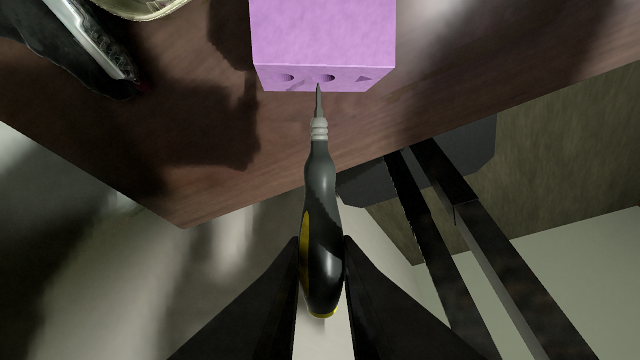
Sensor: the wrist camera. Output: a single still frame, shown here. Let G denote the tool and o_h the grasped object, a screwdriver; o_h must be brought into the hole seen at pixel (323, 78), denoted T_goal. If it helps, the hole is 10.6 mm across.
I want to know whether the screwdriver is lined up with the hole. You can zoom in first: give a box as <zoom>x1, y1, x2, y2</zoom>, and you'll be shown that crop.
<zoom>240, 60, 360, 180</zoom>
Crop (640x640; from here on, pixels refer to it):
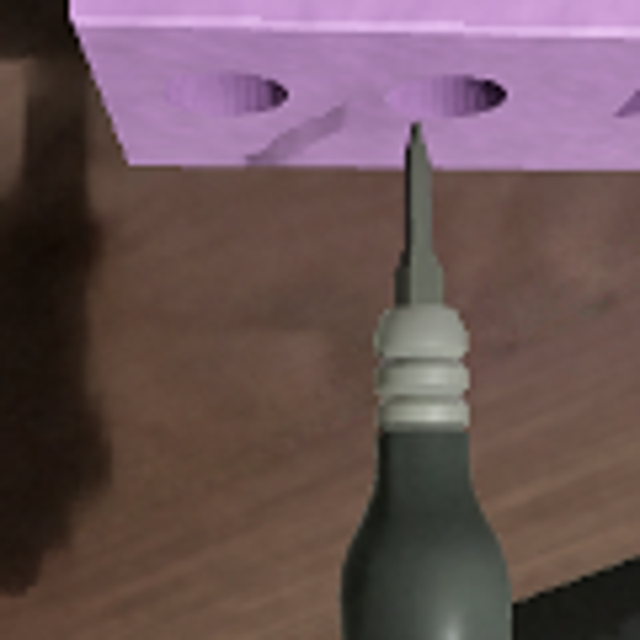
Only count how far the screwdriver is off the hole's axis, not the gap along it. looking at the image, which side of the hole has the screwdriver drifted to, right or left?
left
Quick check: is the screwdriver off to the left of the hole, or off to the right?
It's off to the left.
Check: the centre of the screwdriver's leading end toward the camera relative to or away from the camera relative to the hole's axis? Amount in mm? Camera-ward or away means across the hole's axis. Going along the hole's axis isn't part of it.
Toward, 7.1 mm
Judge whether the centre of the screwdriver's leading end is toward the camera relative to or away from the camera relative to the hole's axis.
Toward
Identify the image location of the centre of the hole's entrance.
(446, 98)
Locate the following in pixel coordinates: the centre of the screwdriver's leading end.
(416, 122)
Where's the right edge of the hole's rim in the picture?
(507, 96)
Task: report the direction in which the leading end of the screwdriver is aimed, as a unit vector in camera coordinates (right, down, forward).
[-0.02, -0.99, -0.13]
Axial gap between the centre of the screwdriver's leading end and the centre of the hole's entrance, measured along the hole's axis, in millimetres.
4.1 mm
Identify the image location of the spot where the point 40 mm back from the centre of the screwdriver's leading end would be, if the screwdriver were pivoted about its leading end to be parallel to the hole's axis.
(431, 610)
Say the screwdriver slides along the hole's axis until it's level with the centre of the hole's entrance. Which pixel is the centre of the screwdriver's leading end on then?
(414, 69)
